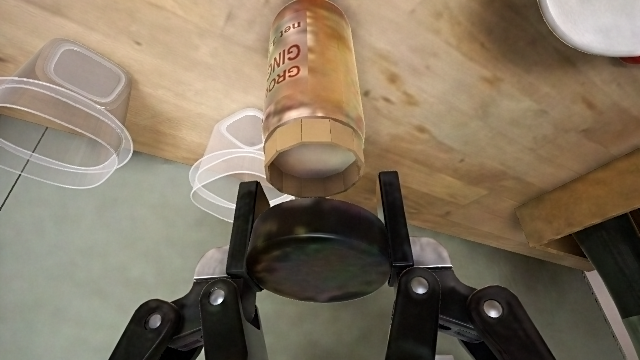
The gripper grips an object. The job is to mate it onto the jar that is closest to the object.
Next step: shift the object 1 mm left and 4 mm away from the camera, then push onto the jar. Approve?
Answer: Not yet. Swing the object's rear end 5° right and 7° away from the camera, pivoting on its leading end. Then make that move, and guide it straight on.
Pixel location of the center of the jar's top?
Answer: (315, 172)
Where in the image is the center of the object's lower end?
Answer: (320, 237)
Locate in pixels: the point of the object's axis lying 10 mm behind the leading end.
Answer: (319, 262)
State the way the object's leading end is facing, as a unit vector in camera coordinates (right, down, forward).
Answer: [0.04, -0.76, 0.65]
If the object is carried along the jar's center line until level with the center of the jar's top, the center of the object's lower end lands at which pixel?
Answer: (316, 167)
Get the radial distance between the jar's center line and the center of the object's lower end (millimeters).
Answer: 4
